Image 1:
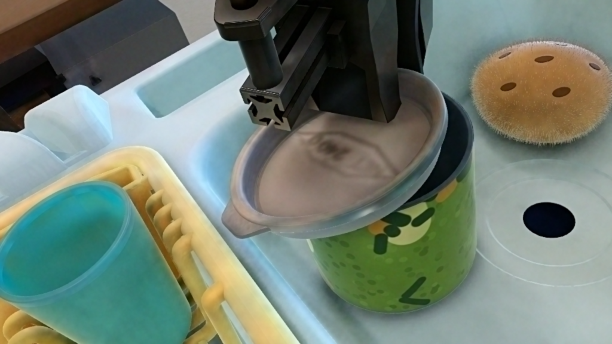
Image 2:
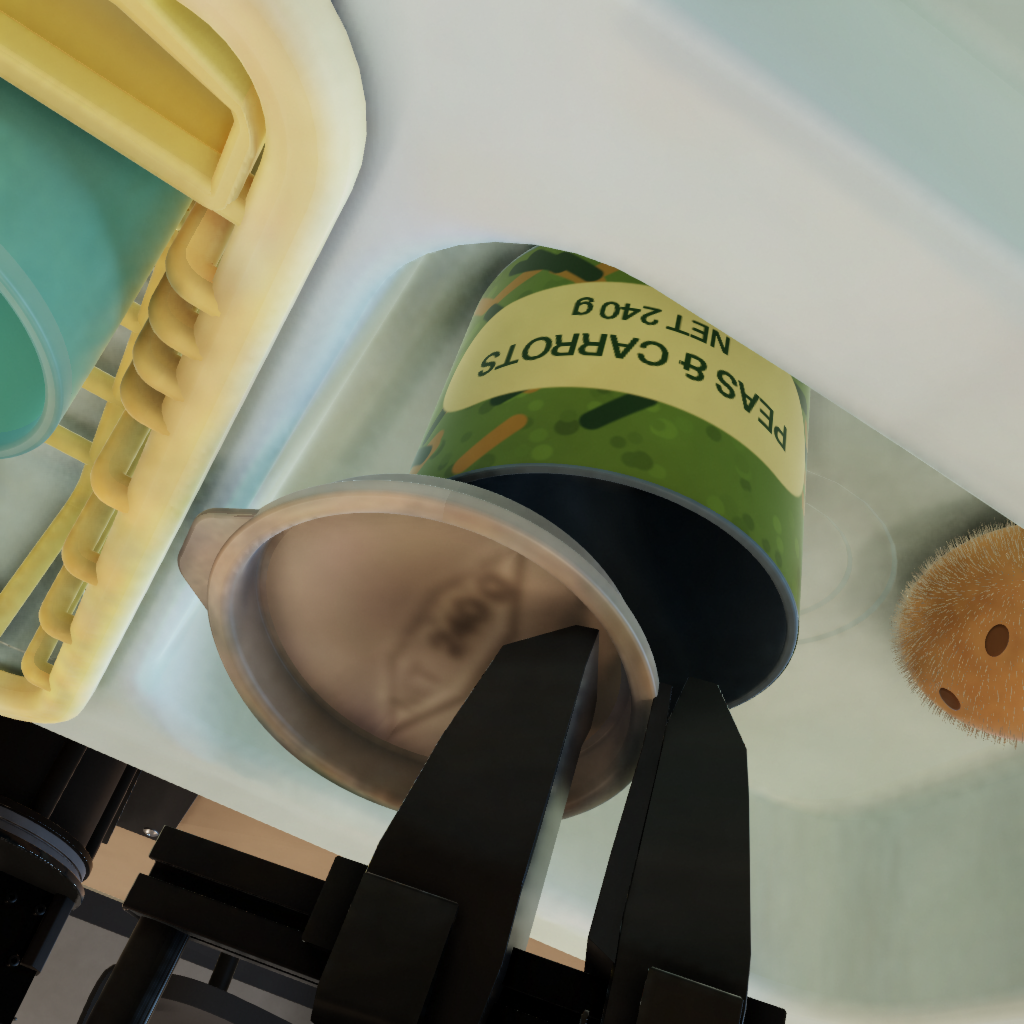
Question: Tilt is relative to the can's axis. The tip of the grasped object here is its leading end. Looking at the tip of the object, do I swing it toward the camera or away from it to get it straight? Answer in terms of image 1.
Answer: Away
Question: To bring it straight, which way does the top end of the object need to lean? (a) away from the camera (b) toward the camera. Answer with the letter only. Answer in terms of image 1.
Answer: b
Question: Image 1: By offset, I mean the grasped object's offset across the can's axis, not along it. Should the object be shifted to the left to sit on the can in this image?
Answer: No
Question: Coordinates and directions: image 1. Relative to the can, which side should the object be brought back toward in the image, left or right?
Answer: Right
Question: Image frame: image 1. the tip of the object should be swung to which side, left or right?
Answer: left
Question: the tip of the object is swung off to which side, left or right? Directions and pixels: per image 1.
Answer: right
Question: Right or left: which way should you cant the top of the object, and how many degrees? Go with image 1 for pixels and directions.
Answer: Right, 10 degrees
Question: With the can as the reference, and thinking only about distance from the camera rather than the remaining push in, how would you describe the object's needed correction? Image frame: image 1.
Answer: Further from the camera
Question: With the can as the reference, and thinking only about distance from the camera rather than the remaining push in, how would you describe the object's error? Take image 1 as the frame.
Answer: Closer to the camera than the target
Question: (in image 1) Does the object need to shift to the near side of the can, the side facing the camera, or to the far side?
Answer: far
